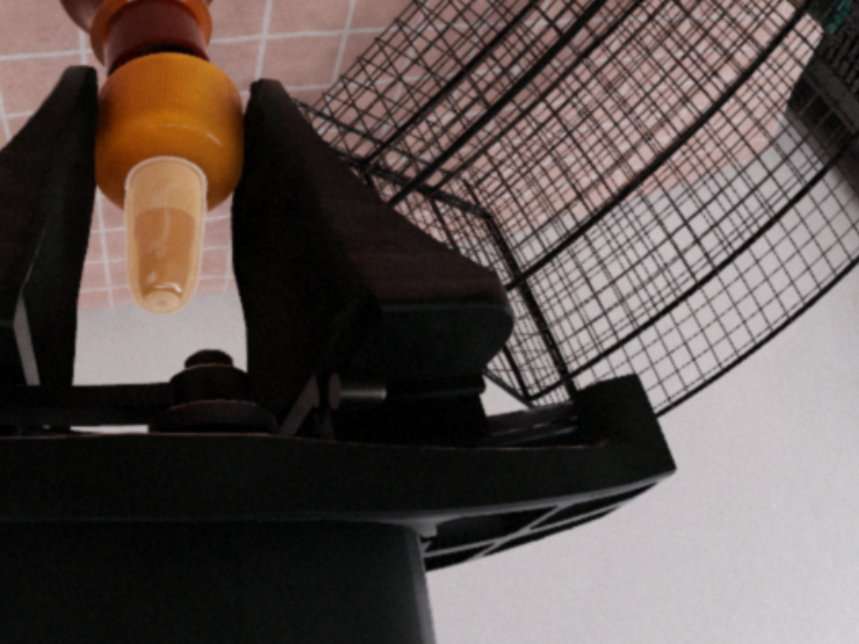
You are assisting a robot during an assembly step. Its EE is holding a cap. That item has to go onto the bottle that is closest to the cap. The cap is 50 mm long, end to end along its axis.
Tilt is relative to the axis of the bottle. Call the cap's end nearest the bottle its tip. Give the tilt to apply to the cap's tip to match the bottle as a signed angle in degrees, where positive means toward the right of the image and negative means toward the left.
-8°
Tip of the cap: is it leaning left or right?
Right.
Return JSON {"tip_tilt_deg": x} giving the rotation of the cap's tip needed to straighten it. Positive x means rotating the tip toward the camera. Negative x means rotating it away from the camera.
{"tip_tilt_deg": 5}
